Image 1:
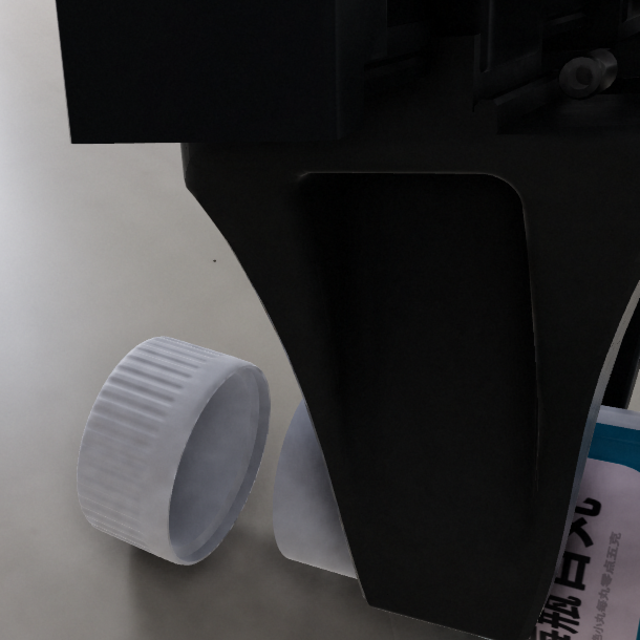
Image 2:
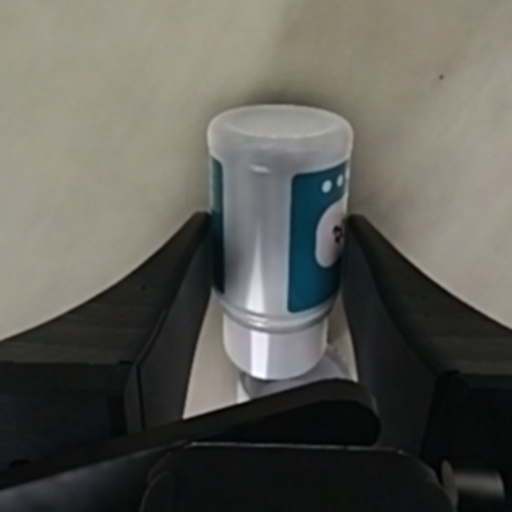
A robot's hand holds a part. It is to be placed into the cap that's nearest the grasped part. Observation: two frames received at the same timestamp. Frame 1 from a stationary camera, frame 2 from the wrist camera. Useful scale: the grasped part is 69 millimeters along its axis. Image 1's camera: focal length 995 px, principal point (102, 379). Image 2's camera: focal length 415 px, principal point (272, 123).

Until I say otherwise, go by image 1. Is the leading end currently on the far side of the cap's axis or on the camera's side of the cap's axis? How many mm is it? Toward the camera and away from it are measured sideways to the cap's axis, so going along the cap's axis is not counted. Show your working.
Image 1: leading end at (313, 468), cap at (222, 465)
Image 2: leading end at (275, 335), cap at (295, 371)
Let g be the gap along the axis, d the offset away from image 1's camera, and s the offset downward in image 1
s ≈ -4.9 mm
In image 1 it looks 14.1 mm out along the axis: 0.93 g + 0.37 d + 0.01 s = 14.1
In image 2 it looks -6.6 mm across the axis (right is positive): -0.88 d + 0.47 s = -6.6
Solving: g = 13.3 mm, d = 4.9 mm
Answer: far side, 4.9 mm

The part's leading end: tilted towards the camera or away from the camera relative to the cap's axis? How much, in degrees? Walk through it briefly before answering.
Leading end at (313, 468)
30 mm back along its center line: (502, 513)
If it were straight, that would be at (498, 533)
The difference has a component of 1.6 px towards the camera
At about 0.86 px/mm, that's 1.6 / 0.86 = 1.9 mm
Its tail end leans asin(1.9 / 30) = 4° that way, so its leading end points away from the camera
Answer: away, 4°

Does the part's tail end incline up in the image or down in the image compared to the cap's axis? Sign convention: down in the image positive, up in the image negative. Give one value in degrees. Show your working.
Leading end at (313, 468)
30 mm back along its center line: (502, 513)
If it were straight, that would be at (498, 533)
The difference has a component of 20.5 px up in the image
At about 6.68 px/mm, that's 20.5 / 6.68 = 3.1 mm
Its tail end leans asin(3.1 / 30) = 6° that way, so its leading end points down in the image
Answer: -6

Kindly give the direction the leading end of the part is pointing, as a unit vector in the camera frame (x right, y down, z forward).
[-0.82, -0.18, 0.54]

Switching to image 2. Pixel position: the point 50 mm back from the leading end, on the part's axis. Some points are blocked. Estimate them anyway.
(278, 184)

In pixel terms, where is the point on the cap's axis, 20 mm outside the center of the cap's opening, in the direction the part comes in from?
(297, 312)

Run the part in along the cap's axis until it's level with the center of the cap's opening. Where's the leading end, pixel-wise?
(274, 374)

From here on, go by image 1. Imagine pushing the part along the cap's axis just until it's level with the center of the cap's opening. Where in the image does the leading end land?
(241, 442)

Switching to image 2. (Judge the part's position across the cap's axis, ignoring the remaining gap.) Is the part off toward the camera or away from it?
toward

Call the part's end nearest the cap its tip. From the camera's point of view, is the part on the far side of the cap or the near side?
The near side
